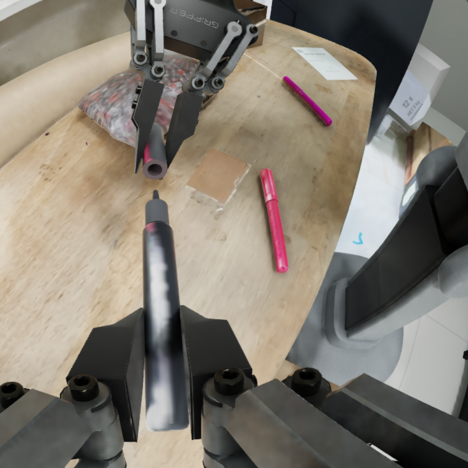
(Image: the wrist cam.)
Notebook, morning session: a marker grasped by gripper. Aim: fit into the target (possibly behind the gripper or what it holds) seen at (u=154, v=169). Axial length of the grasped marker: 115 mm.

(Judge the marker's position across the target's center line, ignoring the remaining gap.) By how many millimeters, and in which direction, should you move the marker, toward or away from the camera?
4.5 mm away from the camera
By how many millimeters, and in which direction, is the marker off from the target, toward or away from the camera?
4.5 mm toward the camera
